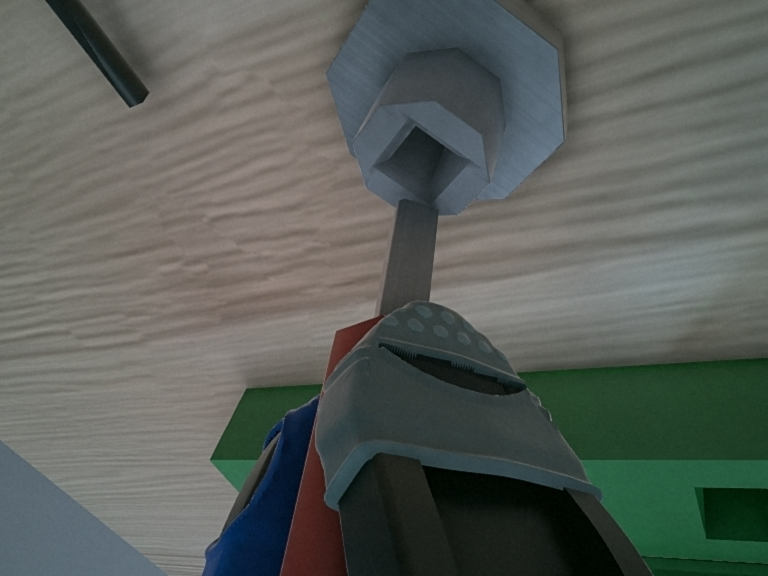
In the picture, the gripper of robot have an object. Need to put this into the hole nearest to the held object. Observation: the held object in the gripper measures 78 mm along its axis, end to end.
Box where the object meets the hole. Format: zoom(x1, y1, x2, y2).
zoom(280, 90, 550, 360)
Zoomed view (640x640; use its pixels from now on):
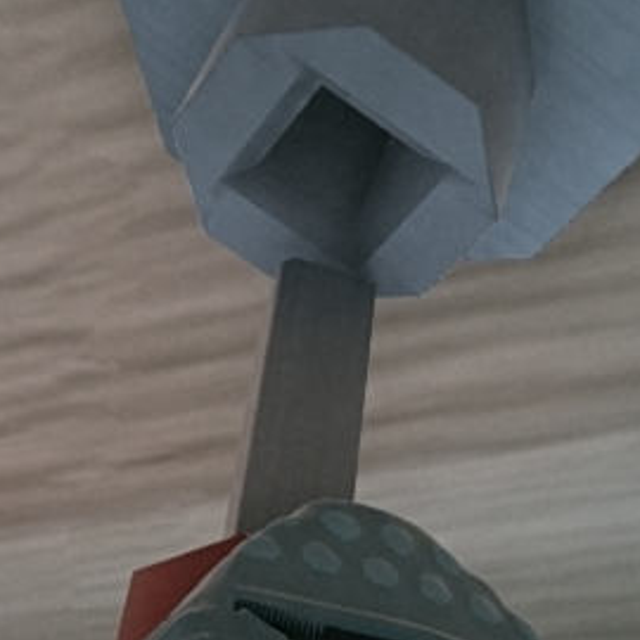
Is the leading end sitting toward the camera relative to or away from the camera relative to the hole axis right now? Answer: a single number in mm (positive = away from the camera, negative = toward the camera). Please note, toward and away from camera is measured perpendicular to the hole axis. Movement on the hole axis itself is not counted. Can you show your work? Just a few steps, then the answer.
Leading end at (319, 292), hole at (332, 173)
Gap along the axis ≈ 3.3 mm
Pushed straight in, it lands at (328, 267)
Its miss has a component of 88.7 px away from the camera
Scale that way ≈ 10.32 px/mm
Offset = 88.7 / 10.32 = 8.6 mm
Answer: 8.6
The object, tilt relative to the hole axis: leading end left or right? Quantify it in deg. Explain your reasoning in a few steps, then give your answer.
Leading end at (319, 292)
20 mm back along its center line: (293, 475)
If it were straight, that would be at (252, 466)
The difference has a component of 41.4 px right
At about 14.35 px/mm, that's 41.4 / 14.35 = 2.9 mm
Its tail end leans asin(2.9 / 20) = 8° that way, so its leading end points left
Answer: 8 degrees left
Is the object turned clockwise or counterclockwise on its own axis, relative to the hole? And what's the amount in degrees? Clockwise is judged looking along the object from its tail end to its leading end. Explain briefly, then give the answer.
Across its leading end, its midline runs from (274, 281) to (363, 303)
Matched to the hole, that would run from (280, 271) to (357, 313)
So it's rolled about 19° counterclockwise
Answer: 19 degrees counterclockwise
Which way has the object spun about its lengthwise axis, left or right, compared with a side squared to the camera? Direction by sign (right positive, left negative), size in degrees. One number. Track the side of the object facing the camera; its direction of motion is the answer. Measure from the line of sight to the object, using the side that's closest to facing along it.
8
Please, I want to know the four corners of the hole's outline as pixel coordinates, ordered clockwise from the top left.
(309, 73), (442, 168), (353, 265), (227, 179)
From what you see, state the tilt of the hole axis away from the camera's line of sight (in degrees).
36
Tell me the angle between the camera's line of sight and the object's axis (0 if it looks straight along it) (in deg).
40
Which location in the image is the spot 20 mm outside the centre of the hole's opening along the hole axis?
(264, 339)
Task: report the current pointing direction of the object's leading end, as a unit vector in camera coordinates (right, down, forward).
[0.12, -0.71, 0.69]
